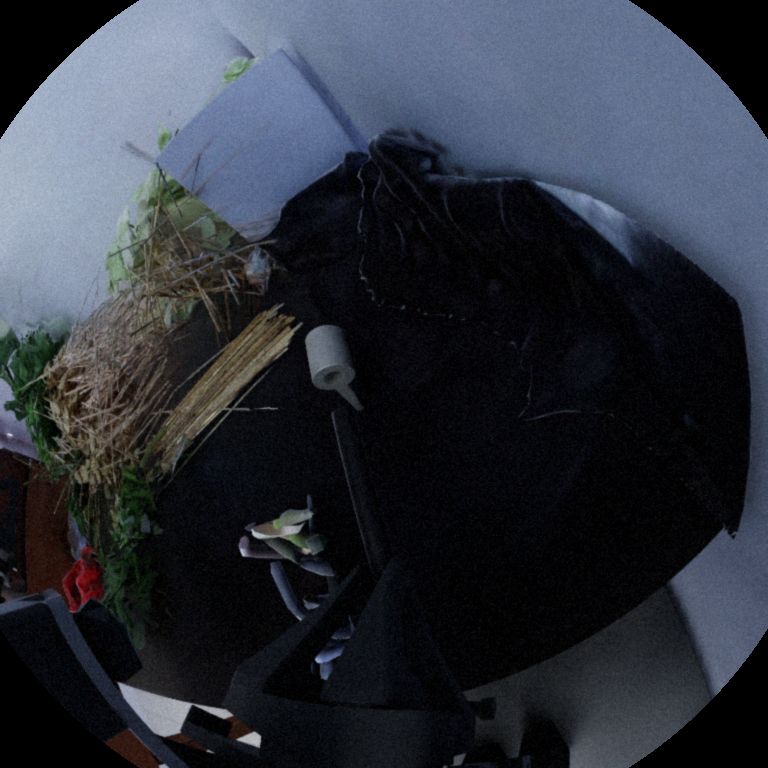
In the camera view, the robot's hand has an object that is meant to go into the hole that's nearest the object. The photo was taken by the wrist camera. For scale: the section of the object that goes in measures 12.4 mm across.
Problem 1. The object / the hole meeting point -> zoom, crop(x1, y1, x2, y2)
crop(270, 320, 430, 480)
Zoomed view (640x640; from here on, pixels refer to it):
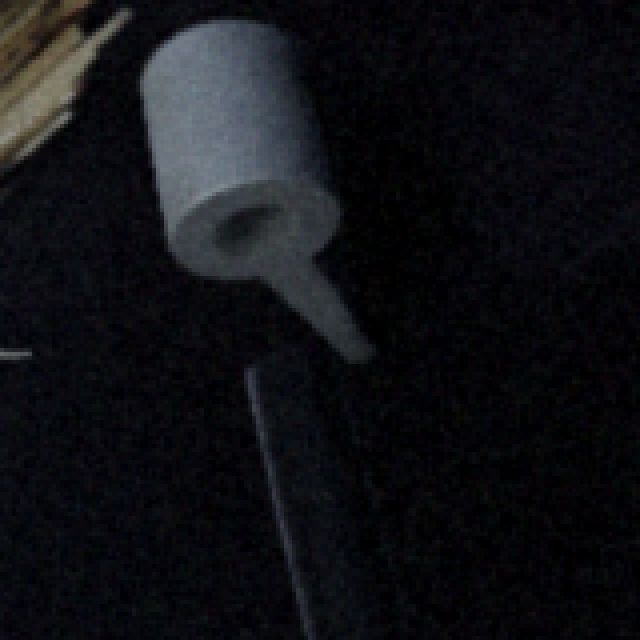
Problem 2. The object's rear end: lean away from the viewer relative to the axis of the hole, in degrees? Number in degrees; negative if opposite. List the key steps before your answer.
Leading end at [290, 365]
30 mm back along its center line: [341, 572]
If it were straight, that would be at [344, 572]
The difference has a component of 0.5 px toward the viewer
At about 2.34 px/mm, that's 0.5 / 2.34 = 0.2 mm
Its rear end leans asin(0.2 / 30) = 0° that way
=> 0
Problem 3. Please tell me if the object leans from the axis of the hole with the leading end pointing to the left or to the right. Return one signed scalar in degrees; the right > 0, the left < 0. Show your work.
Leading end at [290, 365]
30 mm back along its center line: [341, 572]
If it were straight, that would be at [344, 572]
The difference has a component of 2.5 px to the left
At about 7.98 px/mm, that's 2.5 / 7.98 = 0.3 mm
Its rear end leans asin(0.3 / 30) = 1° that way, so its leading end points to the right
=> 1
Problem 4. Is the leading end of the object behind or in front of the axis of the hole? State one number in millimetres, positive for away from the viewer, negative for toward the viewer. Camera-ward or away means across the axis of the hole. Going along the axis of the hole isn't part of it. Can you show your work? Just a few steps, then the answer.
Leading end at [290, 365], hole at [256, 231]
Gap along the axis ≈ 23.6 mm
Pushed straight in, it lands at [256, 223]
Its miss has a component of 7.6 px toward the viewer
Scale that way ≈ 3.78 px/mm
Offset = 7.6 / 3.78 = 2.0 mm
=> -2.0
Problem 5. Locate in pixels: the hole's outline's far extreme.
[262, 255]
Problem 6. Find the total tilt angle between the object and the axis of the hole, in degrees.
1
